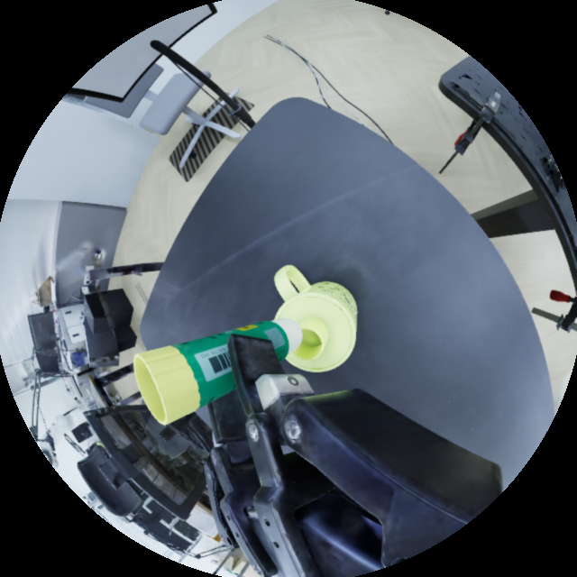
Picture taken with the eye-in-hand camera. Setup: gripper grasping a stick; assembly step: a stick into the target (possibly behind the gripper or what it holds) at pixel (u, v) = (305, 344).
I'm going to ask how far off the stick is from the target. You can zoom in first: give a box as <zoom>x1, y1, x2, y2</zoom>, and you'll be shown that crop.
<zoom>200, 270, 390, 460</zoom>
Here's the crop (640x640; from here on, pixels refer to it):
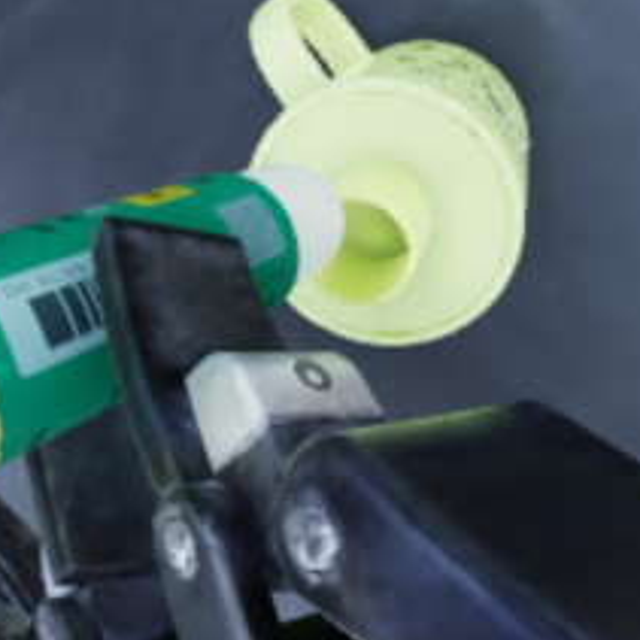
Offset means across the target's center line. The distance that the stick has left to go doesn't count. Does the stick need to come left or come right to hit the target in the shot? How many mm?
Right, 10 mm
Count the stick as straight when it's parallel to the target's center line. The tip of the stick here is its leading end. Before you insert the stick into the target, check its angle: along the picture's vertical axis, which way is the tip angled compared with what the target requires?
Down
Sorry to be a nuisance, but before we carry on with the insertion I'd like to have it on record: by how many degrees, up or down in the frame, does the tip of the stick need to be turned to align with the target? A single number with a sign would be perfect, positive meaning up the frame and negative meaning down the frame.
+4°
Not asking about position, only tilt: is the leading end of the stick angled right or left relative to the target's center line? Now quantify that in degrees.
right, 11°
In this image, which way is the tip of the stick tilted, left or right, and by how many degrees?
Right, 11 degrees
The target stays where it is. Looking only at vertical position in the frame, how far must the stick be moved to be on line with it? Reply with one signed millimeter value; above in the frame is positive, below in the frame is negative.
-13 mm
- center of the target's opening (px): (354, 251)
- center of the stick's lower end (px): (296, 216)
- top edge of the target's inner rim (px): (356, 198)
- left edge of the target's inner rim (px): (301, 245)
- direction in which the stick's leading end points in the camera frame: [0.50, -0.04, 0.87]
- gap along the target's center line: 13 mm
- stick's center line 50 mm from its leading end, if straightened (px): (197, 314)
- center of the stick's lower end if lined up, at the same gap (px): (340, 273)
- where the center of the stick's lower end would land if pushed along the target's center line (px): (314, 198)
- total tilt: 12°
